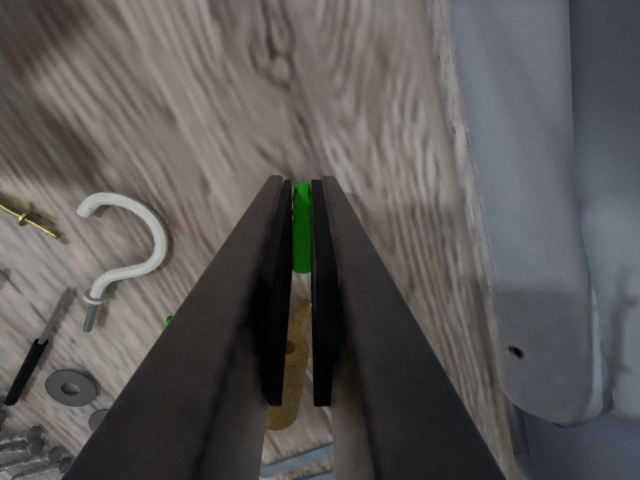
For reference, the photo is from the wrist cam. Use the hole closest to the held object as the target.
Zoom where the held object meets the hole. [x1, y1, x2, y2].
[160, 110, 430, 380]
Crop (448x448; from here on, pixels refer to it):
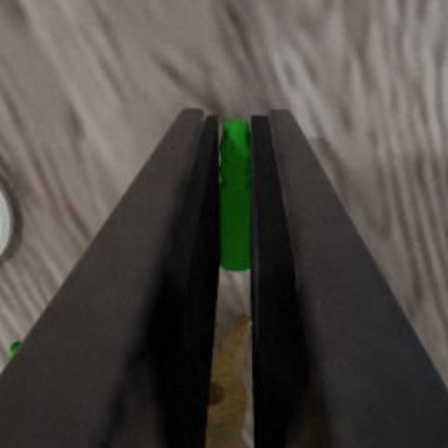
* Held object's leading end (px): (237, 263)
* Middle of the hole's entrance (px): (208, 392)
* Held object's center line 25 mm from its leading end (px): (236, 137)
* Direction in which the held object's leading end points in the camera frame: [-0.02, 0.91, 0.41]
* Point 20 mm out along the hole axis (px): (220, 314)
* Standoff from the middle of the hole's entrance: 32.0 mm
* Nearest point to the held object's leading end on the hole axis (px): (228, 261)
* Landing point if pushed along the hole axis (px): (215, 393)
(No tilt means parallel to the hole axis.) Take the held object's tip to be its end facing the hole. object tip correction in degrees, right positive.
-9
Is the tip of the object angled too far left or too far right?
Too far right
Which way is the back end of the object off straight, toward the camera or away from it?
Toward the camera, by 4°.
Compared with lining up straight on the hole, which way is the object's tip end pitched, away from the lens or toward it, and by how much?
Away from the lens, 4°
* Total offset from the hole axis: 1.6 mm
